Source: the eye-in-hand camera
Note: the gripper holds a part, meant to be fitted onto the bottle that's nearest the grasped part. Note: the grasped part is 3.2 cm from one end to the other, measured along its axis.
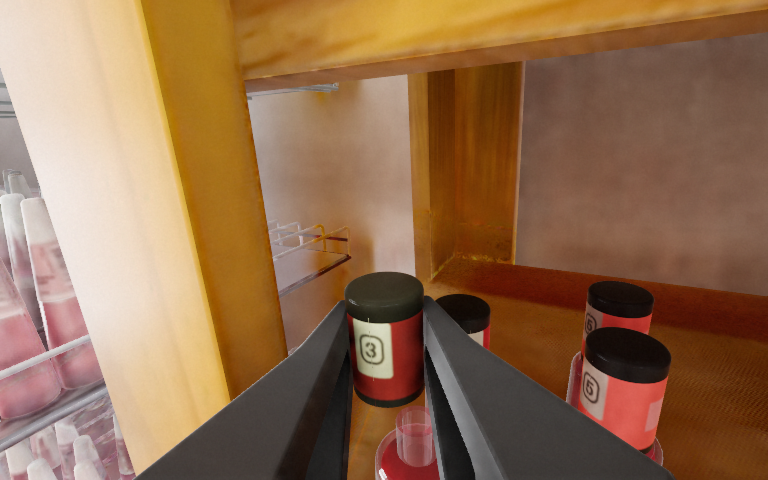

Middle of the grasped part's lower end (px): x=389, y=381
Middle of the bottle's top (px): x=416, y=420
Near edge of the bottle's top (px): x=418, y=437
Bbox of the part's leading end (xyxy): [353, 360, 425, 407]
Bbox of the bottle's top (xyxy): [395, 405, 437, 437]
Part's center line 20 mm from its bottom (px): x=385, y=323
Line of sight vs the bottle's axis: 47°
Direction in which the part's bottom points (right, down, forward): [0.05, 0.95, 0.31]
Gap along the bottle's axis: 13.8 mm
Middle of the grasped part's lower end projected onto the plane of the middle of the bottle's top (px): x=391, y=418
